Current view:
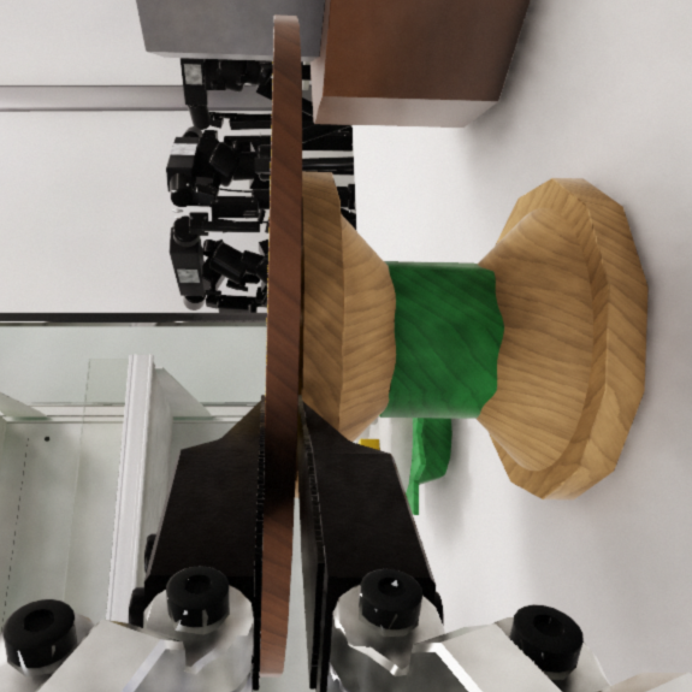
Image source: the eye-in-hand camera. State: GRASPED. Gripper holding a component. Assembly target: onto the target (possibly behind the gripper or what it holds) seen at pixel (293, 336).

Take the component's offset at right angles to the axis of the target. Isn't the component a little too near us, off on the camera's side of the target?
Yes
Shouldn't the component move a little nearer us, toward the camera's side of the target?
No
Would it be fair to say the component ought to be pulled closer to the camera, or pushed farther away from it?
pushed
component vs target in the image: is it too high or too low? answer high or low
low
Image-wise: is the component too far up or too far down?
Too far down
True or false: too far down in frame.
True
